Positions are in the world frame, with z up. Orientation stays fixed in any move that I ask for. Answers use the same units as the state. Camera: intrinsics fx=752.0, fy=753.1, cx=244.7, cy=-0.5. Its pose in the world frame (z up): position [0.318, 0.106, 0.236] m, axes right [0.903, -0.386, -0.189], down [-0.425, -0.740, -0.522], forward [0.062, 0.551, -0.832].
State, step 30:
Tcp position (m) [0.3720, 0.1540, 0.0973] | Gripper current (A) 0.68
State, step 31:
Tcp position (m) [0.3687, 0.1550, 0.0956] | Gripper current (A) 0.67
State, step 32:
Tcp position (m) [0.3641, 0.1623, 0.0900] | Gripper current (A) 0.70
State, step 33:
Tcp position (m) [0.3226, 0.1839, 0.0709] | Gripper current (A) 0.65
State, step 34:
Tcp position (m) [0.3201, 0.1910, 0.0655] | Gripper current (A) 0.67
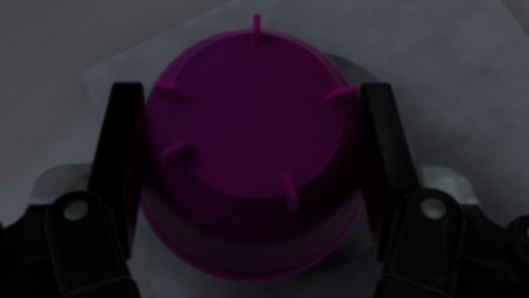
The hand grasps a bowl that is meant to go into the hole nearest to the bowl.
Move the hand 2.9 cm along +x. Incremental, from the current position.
[0.0290, 0.0000, 0.0000]
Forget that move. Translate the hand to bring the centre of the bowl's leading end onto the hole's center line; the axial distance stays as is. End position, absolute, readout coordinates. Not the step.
[0.3314, 0.1932, 0.0655]
